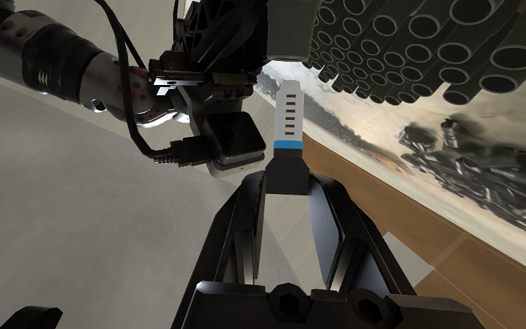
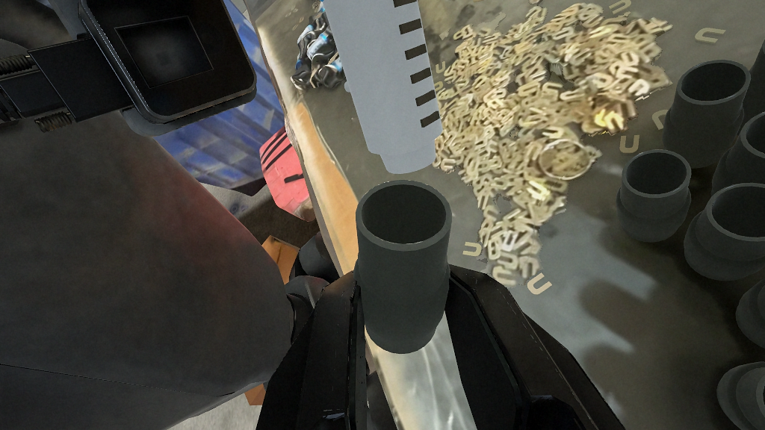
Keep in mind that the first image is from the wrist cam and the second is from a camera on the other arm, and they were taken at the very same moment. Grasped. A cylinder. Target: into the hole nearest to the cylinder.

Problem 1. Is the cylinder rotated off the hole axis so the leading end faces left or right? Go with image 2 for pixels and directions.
Right

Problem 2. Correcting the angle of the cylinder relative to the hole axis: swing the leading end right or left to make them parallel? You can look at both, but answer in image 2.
Left
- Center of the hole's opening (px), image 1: (287, 59)
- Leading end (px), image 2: (410, 162)
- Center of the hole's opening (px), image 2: (403, 210)
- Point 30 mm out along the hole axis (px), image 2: (405, 70)
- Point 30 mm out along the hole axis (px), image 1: (281, 120)

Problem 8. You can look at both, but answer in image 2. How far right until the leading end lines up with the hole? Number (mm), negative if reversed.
-1.3

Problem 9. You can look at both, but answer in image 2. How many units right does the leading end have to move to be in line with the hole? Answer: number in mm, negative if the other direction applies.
-1.3
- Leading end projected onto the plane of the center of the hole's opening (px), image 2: (409, 202)
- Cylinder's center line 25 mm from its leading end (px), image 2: (375, 23)

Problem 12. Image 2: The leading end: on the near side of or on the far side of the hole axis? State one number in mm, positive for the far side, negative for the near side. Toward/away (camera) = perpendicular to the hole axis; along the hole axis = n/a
2.4

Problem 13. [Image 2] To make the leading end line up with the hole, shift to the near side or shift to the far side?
Near side
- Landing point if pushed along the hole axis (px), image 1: (292, 59)

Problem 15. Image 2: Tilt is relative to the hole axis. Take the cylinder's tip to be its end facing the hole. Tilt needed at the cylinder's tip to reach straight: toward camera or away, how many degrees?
Away, 16°

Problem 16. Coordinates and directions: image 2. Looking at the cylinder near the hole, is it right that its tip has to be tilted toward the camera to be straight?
No
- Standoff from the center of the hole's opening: 10.9 mm
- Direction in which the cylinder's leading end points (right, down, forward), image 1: [0.04, -1.00, -0.05]
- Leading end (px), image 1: (290, 83)

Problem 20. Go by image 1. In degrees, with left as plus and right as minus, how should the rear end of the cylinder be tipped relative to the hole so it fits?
+3°

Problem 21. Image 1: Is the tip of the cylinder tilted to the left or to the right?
The tip is tilted to the left.
